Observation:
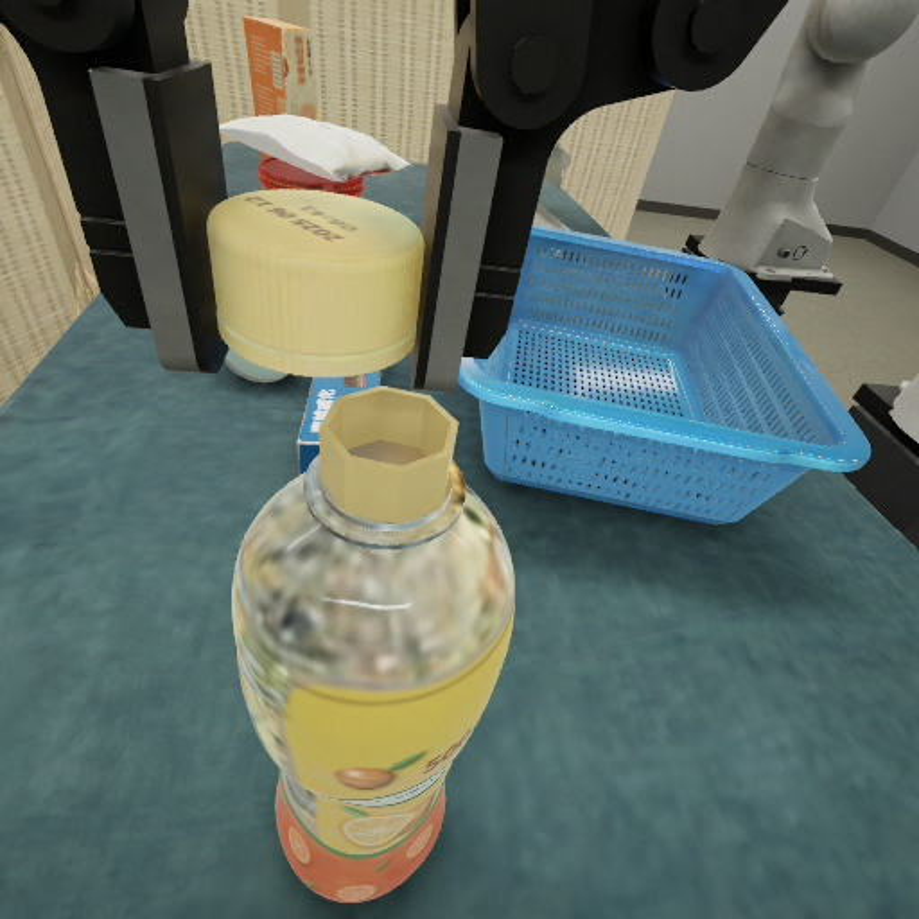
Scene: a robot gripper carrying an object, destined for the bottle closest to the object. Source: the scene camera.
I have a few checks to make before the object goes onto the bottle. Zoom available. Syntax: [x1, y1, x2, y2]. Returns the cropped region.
[120, 140, 530, 550]
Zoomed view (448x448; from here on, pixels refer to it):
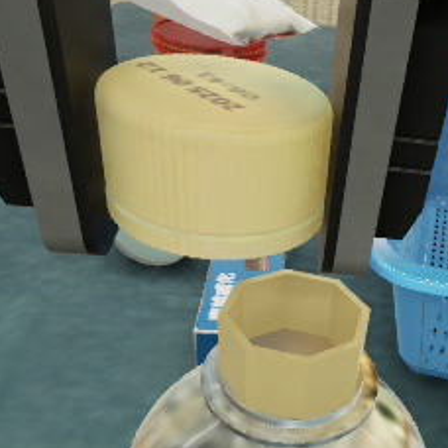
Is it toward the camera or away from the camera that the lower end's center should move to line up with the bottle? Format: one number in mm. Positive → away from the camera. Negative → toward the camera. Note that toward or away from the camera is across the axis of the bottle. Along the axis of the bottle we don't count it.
-3
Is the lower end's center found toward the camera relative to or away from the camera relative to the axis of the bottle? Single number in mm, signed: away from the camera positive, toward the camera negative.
+3
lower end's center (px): [220, 204]
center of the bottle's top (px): [296, 311]
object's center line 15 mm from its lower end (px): [219, 100]
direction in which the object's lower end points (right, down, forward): [-0.15, 0.75, 0.64]
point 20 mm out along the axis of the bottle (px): [305, 201]
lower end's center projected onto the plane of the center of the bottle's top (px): [223, 297]
